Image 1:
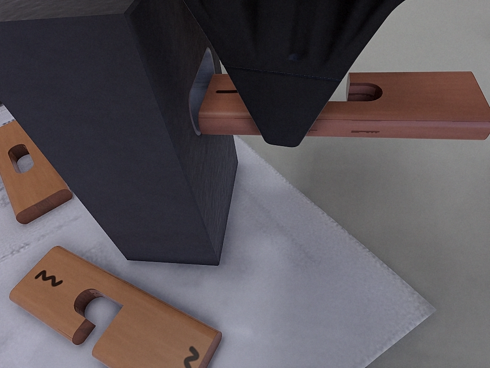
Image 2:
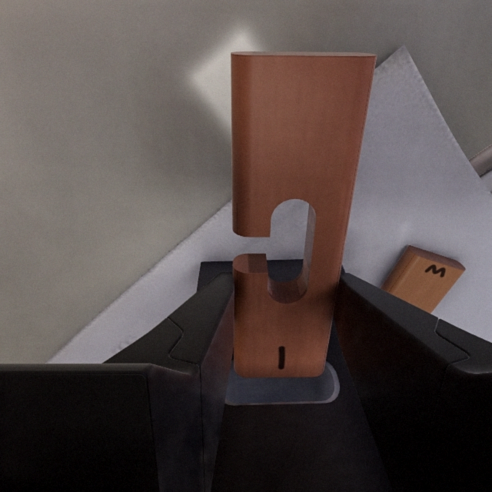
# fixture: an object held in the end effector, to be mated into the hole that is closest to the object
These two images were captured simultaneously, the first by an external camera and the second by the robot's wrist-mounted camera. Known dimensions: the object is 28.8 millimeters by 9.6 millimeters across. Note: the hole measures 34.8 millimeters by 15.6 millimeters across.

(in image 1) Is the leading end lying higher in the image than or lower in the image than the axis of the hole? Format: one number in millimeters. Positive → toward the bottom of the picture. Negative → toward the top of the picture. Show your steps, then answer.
Leading end at (208, 102), hole at (203, 89)
Gap along the axis ≈ 1.0 mm
Pushed straight in, it lands at (206, 102)
Its miss has a component of 13.3 px toward the bottom of the picture
Scale that way ≈ 2.85 px/mm
Offset = 13.3 / 2.85 = 4.7 mm
=> 4.7
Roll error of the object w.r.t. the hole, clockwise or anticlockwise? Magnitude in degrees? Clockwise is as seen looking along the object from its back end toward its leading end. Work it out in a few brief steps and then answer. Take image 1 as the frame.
Across its leading end, its midline runs from (206, 91) to (211, 113)
Matched to the hole, that would run from (206, 91) to (211, 113)
So it's rolled about 0°
=> 0°
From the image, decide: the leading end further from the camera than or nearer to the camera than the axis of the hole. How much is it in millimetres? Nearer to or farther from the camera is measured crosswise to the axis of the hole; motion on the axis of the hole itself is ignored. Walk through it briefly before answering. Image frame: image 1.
Image 1: leading end at (208, 102), hole at (203, 89)
Image 2: leading end at (278, 365), hole at (277, 380)
Let g be the gap along the axis, d the offset away from image 1's camera, and s the offset downward in image 1
s ≈ 4.7 mm
In image 1 it looks 1.5 mm out along the axis: 0.96 g + 0.28 d - 0.01 s = 1.5
In image 2 it looks 0.4 mm across the axis (right is positive): -0.88 d + 0.47 s = 0.4
Solving: g = 1.0 mm, d = 2.1 mm
=> further, 2.1 mm
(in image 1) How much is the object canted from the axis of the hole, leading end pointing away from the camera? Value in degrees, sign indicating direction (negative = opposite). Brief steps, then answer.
If it were straight, the object would be seen about 75° from end-on
It's seen about 73° from end-on
Its back end leans 75 - 73 = 2° nearer to the camera, so its leading end points further from the camera
=> 2
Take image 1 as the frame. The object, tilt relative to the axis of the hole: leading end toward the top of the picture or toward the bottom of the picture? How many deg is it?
up, 1°
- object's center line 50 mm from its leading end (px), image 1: (349, 103)
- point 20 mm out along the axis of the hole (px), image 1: (259, 88)
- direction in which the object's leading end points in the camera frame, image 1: [-0.98, -0.05, 0.18]
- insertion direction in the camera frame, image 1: [-0.99, -0.02, 0.16]
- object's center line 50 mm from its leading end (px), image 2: (289, 227)
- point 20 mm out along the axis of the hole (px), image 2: (278, 332)
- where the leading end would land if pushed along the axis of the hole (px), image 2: (278, 367)
